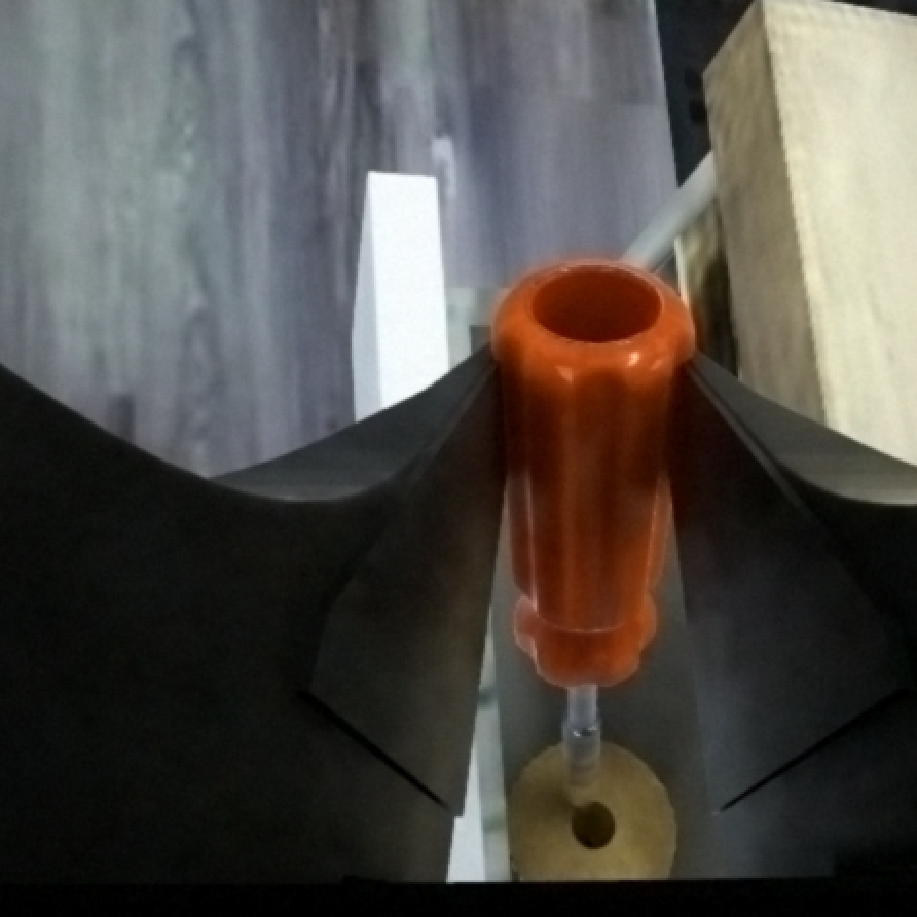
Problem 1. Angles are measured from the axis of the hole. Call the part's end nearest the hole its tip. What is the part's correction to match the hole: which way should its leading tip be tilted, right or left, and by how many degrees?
Left, 12.1 degrees

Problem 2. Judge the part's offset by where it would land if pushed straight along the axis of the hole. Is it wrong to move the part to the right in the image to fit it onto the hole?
No

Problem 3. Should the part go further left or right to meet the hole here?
right

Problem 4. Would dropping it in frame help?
Yes

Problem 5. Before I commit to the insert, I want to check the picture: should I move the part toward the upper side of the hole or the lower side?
Move it toward the lower side in the picture.
